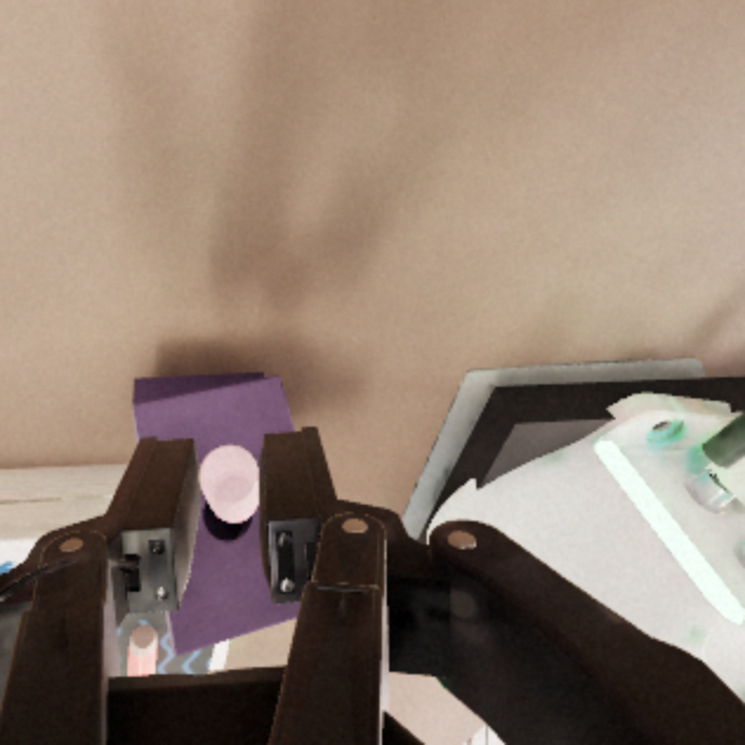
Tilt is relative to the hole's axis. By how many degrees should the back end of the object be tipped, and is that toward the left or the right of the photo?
12°, toward the right.
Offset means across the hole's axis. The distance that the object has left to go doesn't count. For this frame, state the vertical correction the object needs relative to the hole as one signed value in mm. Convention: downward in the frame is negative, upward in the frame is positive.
-3.1 mm
